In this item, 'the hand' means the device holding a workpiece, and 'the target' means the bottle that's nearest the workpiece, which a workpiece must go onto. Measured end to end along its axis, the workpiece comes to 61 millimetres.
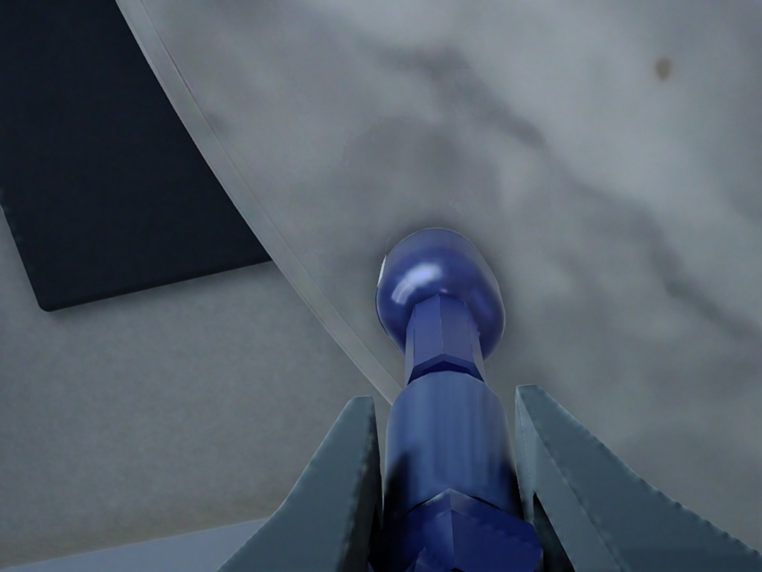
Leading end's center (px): (447, 426)
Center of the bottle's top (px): (445, 392)
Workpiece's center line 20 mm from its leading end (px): (450, 481)
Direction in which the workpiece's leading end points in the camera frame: [0.05, -0.24, 0.97]
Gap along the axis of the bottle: 15.4 mm
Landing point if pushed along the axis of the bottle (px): (445, 390)
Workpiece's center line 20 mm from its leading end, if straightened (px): (449, 487)
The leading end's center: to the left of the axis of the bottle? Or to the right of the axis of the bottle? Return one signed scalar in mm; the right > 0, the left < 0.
0.0
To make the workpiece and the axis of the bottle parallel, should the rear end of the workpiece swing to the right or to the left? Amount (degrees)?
1° left
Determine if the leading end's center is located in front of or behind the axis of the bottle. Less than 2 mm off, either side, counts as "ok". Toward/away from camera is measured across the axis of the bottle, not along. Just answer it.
ok
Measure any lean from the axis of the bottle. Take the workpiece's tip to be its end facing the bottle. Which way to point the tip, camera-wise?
Toward the camera.
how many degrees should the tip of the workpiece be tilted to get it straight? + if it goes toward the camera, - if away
+3°
